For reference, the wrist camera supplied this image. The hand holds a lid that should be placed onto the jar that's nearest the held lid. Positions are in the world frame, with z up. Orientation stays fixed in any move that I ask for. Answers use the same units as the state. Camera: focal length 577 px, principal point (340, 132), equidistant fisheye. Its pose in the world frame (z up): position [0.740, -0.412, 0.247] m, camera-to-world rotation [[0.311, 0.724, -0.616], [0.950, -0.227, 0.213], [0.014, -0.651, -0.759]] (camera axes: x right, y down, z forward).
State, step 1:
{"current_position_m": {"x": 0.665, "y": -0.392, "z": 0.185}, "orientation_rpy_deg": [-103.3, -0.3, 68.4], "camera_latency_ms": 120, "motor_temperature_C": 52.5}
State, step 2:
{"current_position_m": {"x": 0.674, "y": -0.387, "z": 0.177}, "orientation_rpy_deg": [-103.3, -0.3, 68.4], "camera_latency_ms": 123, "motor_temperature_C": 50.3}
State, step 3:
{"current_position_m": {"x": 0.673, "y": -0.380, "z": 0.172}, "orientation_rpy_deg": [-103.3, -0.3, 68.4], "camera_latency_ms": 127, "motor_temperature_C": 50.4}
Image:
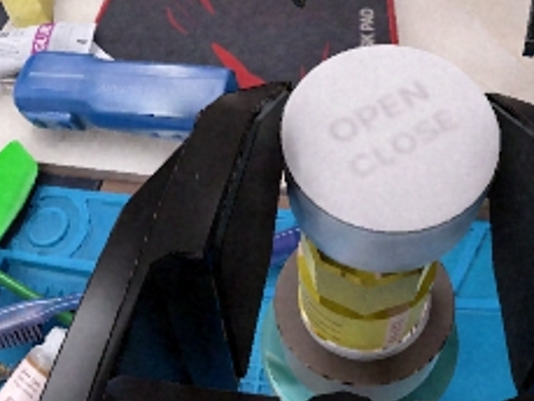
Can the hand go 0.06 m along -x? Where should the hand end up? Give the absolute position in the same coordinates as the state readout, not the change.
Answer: {"x": 0.613, "y": -0.380, "z": 0.172}
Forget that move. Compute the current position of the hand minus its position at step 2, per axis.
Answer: {"x": -0.001, "y": 0.007, "z": -0.005}
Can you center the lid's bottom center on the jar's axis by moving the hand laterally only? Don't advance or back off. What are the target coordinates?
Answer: {"x": 0.669, "y": -0.380, "z": 0.172}
